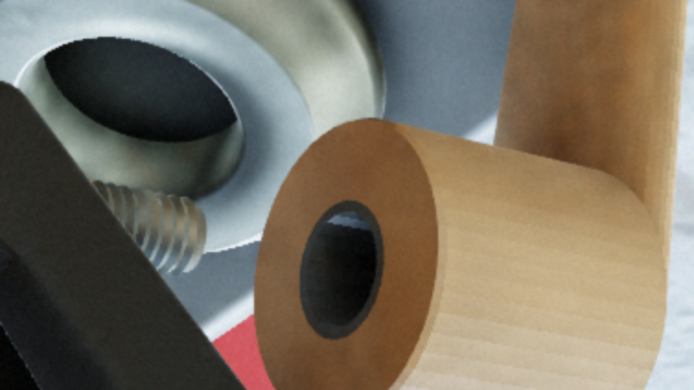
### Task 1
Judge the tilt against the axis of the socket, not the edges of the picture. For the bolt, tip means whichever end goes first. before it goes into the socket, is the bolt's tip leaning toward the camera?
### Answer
yes

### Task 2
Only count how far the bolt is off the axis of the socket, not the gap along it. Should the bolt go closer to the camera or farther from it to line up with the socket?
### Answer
Closer
